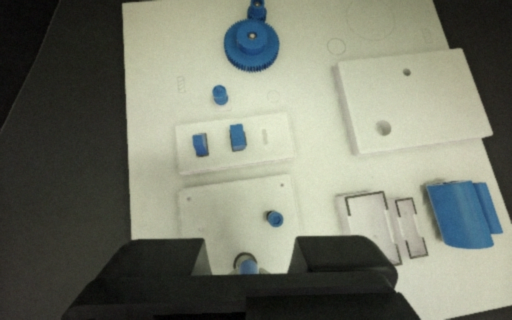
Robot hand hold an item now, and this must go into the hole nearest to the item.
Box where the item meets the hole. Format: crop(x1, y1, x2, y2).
crop(210, 220, 310, 320)
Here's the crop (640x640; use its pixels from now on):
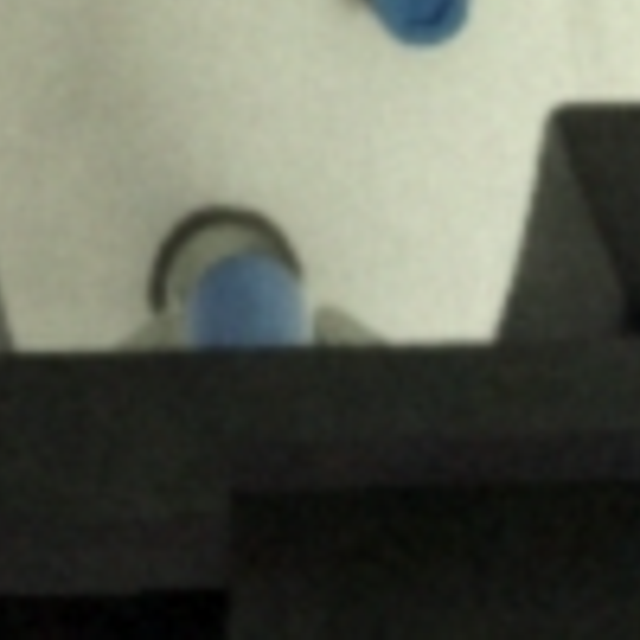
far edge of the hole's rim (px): [227, 355]
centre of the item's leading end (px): [246, 315]
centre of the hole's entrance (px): [227, 289]
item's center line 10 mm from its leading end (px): [246, 344]
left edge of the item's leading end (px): [186, 317]
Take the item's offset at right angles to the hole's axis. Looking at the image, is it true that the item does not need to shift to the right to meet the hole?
Yes
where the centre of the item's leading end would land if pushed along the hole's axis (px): [245, 287]
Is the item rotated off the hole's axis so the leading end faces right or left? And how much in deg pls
0.7 degrees right
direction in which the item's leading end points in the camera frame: [-0.04, 0.18, 0.98]
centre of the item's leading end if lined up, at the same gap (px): [226, 317]
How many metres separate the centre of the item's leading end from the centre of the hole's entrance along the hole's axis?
Hard to tell from this far: probably 0.0000 to 0.0210 m. A closer look would settle it.
